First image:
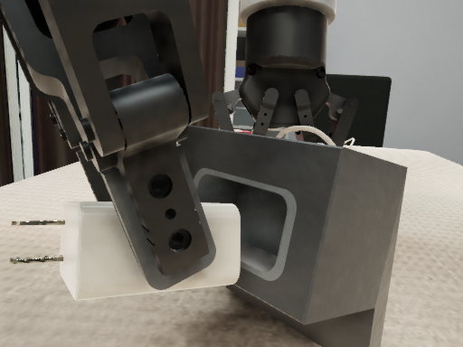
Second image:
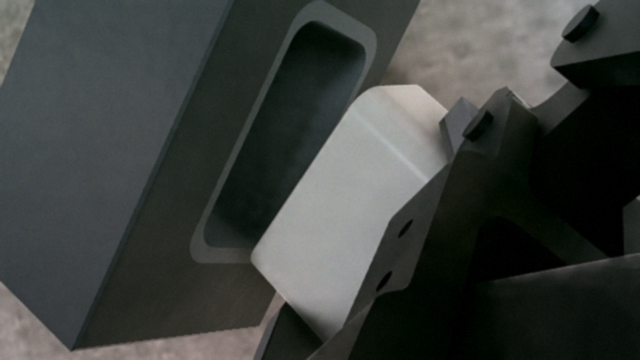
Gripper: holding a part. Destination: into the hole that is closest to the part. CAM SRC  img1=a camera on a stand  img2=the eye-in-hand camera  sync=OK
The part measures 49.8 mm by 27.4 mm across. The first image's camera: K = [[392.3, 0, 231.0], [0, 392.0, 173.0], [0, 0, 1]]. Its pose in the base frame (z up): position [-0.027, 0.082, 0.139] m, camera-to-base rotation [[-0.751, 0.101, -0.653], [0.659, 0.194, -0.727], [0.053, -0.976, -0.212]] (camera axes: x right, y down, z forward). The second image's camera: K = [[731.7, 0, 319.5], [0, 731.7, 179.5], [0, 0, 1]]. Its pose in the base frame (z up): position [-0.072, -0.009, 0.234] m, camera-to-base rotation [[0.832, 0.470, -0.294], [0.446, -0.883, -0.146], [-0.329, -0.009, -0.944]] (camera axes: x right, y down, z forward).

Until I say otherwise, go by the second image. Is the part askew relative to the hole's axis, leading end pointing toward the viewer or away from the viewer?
Toward
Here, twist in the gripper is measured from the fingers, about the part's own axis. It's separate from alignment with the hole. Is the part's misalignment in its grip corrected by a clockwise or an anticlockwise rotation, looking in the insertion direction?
Clockwise
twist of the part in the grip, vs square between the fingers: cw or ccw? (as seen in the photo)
ccw
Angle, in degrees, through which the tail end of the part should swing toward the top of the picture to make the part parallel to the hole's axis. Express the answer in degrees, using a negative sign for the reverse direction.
13
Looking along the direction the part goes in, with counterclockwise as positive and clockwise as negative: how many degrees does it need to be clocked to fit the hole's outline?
-12°
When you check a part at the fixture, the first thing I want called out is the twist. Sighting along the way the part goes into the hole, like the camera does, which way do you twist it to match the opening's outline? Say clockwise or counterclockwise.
clockwise
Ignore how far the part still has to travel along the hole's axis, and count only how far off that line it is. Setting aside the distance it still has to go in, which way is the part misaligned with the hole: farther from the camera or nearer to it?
Farther
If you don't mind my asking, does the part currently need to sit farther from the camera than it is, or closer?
closer
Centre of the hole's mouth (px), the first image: [232, 218]
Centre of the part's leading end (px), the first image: [209, 238]
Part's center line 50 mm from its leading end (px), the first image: [70, 243]
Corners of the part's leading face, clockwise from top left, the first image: [185, 202], [241, 203], [240, 287], [184, 264]
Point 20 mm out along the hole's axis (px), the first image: [192, 215]
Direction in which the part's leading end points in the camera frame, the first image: [0.88, 0.04, 0.48]
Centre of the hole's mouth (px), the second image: [288, 143]
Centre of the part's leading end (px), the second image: [332, 174]
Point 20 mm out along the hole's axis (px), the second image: [360, 186]
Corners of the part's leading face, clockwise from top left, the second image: [362, 84], [425, 82], [310, 241], [240, 266]
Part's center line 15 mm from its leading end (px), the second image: [380, 221]
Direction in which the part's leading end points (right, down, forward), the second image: [-0.66, -0.67, 0.34]
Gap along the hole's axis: 8.0 mm
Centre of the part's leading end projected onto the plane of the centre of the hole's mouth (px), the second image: [306, 158]
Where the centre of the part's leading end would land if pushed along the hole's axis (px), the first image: [224, 238]
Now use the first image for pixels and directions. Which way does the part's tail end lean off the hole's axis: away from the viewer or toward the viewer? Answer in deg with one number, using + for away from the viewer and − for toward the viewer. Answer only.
15
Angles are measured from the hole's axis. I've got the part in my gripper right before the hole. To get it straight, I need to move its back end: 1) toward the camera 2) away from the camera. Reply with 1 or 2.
1
